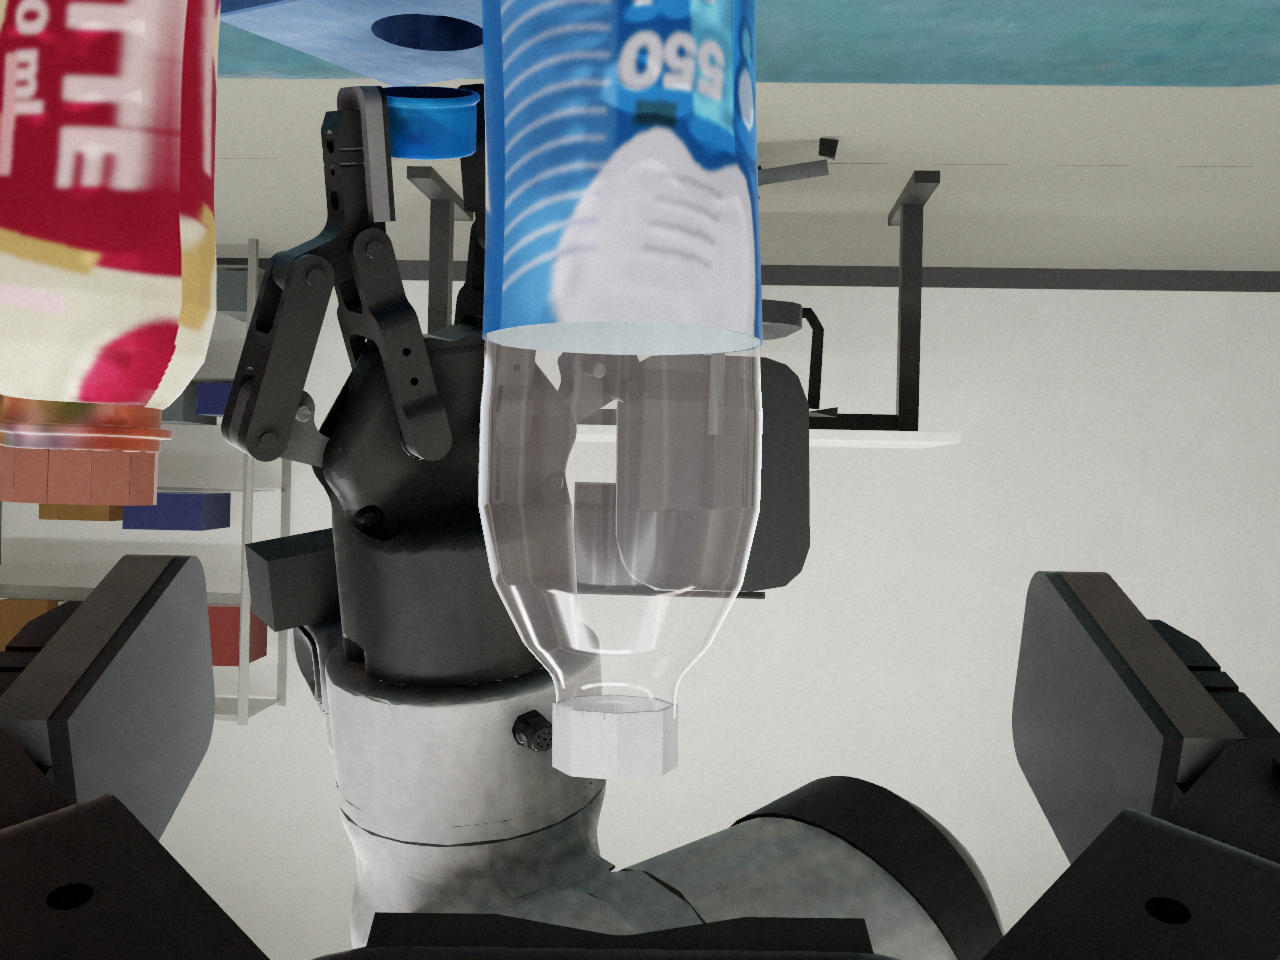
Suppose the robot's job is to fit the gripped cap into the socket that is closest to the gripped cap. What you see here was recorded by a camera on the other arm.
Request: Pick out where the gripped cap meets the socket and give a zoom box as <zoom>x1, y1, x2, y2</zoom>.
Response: <zoom>280, 0, 520, 240</zoom>
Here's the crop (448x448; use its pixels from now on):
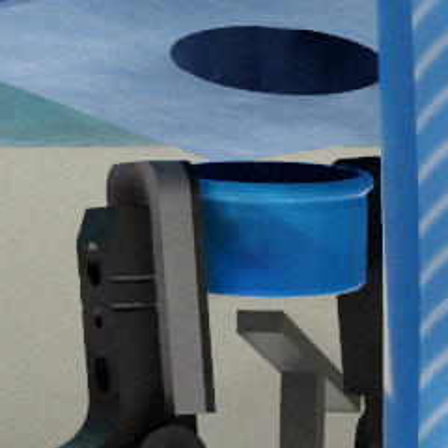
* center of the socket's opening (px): (280, 61)
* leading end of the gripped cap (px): (268, 170)
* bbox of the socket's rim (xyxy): [169, 25, 388, 95]
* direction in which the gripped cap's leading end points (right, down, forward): [0.04, -0.94, -0.35]
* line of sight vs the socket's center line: 73°
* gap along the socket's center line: 16 mm
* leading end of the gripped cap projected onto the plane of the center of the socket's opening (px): (271, 66)
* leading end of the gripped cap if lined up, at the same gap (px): (277, 166)

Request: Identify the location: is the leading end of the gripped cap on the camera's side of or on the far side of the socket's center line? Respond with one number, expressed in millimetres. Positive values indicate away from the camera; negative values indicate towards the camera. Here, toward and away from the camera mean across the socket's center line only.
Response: 2

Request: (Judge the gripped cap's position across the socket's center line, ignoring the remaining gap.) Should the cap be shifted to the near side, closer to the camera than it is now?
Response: Yes

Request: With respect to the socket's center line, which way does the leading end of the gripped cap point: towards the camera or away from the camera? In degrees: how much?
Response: towards, 20°

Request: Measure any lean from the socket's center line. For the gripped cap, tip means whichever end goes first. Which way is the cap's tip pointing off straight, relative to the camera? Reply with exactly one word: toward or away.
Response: toward

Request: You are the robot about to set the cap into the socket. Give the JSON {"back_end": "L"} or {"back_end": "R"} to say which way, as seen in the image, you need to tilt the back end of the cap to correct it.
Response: {"back_end": "L"}

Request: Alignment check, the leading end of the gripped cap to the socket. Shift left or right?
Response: right

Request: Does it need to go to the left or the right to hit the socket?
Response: right
